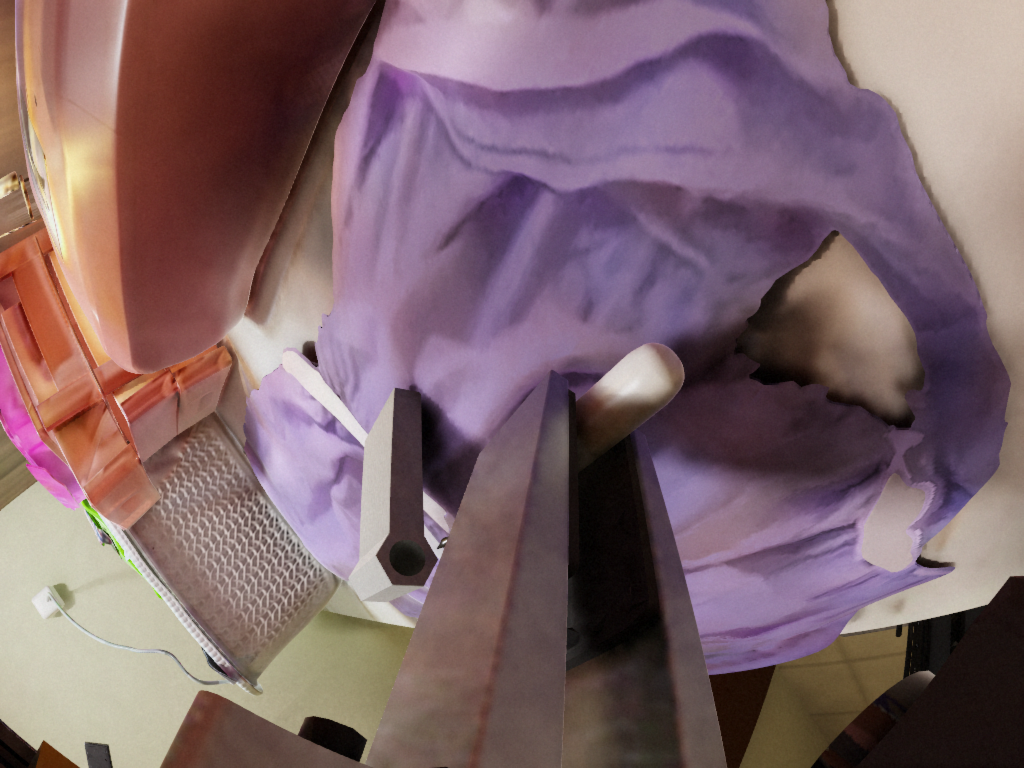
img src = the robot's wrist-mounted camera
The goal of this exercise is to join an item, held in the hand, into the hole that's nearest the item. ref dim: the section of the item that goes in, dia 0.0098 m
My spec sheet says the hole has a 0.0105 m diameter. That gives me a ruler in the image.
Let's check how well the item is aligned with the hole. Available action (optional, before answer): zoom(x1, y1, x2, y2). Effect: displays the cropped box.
zoom(380, 510, 510, 640)
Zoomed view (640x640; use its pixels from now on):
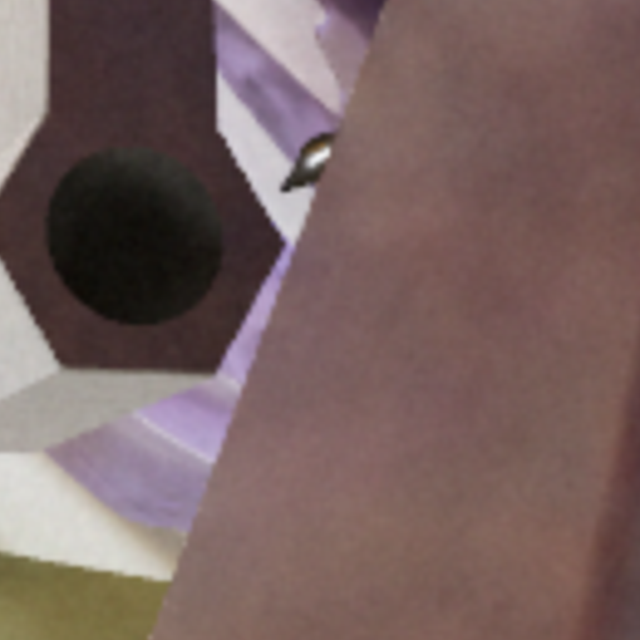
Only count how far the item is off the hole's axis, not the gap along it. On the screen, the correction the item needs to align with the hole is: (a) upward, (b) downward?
(b) downward
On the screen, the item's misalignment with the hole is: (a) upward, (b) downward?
(a) upward
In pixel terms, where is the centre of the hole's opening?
[135, 235]
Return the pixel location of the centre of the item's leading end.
[281, 190]
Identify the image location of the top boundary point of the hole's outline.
[142, 147]
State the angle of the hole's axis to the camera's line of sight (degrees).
19.9
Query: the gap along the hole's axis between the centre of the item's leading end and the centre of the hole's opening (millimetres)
2.8
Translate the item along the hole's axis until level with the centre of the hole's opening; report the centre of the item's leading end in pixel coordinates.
[265, 200]
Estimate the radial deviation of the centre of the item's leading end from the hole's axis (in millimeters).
8.3
